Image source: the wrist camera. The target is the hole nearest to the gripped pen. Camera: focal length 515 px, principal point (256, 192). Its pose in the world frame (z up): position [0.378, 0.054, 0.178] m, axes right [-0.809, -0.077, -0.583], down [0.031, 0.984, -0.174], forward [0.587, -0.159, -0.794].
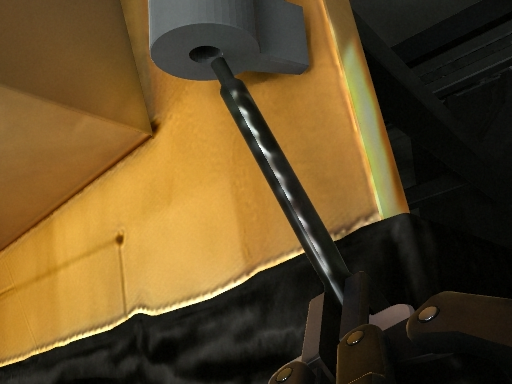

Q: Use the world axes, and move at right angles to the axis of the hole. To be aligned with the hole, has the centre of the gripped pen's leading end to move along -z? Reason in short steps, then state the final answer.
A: Move right ≈ -4.4 mm, along [-0.77, -0.15, -0.63]
Move farther from the camera ≈ 0.3 mm, along [0.62, 0.12, -0.78]
z: -4.4 × -0.63 + 0.3 × -0.78 = 2.5 mm
So: No
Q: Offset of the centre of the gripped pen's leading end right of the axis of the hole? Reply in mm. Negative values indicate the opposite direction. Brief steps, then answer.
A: Leading end at (217, 62), hole at (205, 54)
Gap along the axis ≈ 3.7 mm
Pushed straight in, it lands at (217, 54)
Its miss has a component of 11.4 px right
Scale that way ≈ 2.6 px/mm
Offset = 11.4 / 2.6 = 4.4 mm
So: 4.4
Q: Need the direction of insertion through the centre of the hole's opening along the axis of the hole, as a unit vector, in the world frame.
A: [0.19, -0.98, 0.00]
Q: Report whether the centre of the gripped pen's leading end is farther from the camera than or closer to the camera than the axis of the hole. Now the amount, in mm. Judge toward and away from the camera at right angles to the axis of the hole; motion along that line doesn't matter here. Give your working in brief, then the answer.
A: Leading end at (217, 62), hole at (205, 54)
Gap along the axis ≈ 3.7 mm
Pushed straight in, it lands at (217, 54)
Its miss has a component of 0.3 px closer to the camera
Scale that way ≈ 1.37 px/mm
Offset = 0.3 / 1.37 = 0.2 mm
So: Closer, 0.2 mm
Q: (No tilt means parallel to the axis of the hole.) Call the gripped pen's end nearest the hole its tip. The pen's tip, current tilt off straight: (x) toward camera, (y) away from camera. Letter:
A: y
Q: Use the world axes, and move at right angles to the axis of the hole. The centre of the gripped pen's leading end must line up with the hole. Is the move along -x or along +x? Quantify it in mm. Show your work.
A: Move right ≈ -4.4 mm, along [-0.77, -0.15, -0.63]
Move farther from the camera ≈ 0.3 mm, along [0.62, 0.12, -0.78]
x: -4.4 × -0.77 + 0.3 × 0.62 = 3.6 mm
So: +x, 3.6 mm
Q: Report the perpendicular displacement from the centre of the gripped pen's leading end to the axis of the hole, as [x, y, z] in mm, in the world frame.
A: [3.5, 0.7, 2.5]
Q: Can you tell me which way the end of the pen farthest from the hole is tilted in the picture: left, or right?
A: Right
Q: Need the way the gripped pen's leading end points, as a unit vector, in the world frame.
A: [0.52, -0.84, 0.13]
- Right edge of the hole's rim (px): (222, 54)
